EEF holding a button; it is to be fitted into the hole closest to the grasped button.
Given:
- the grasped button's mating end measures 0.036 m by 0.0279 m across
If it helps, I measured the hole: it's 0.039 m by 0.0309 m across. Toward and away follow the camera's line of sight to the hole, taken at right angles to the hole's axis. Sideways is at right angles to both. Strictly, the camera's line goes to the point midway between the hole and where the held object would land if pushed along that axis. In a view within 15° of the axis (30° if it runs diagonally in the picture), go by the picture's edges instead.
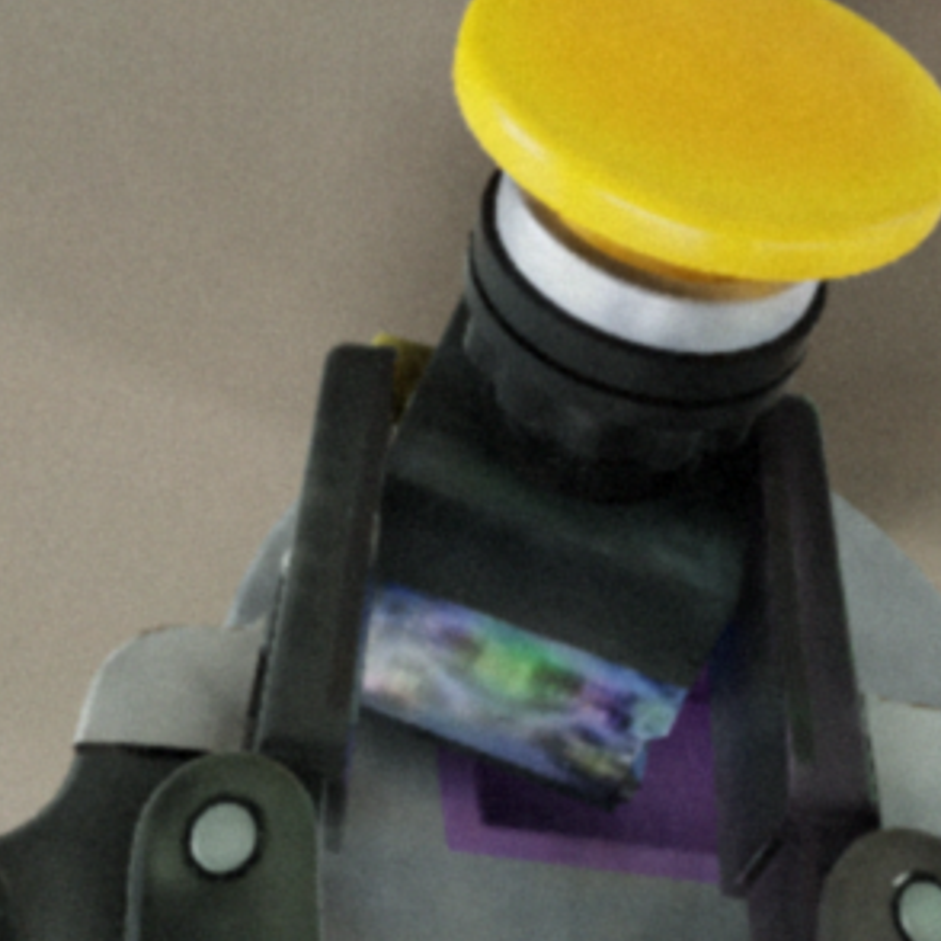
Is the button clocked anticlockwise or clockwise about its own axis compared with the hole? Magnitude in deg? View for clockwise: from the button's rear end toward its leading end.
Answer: 14.7° clockwise

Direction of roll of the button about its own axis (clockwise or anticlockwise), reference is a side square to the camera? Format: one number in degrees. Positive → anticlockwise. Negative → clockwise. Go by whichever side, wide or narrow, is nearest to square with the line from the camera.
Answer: 1.4

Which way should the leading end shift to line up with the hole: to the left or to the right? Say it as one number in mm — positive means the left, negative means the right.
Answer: -15

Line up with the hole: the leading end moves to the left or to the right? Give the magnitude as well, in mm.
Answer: 15 mm right

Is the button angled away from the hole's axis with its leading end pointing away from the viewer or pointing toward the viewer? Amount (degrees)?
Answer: 0.4° away

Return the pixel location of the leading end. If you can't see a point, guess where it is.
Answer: (509, 648)

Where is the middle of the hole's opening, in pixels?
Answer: (640, 704)

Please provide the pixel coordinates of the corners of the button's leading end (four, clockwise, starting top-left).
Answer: (405, 502), (679, 603), (635, 824), (315, 699)

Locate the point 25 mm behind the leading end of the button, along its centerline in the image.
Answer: (559, 507)

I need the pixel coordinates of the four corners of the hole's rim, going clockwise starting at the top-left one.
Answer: (472, 562), (787, 609), (835, 870), (459, 821)

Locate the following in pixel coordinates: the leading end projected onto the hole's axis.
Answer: (643, 698)

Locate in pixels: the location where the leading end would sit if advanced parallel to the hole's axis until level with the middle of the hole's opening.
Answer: (507, 654)
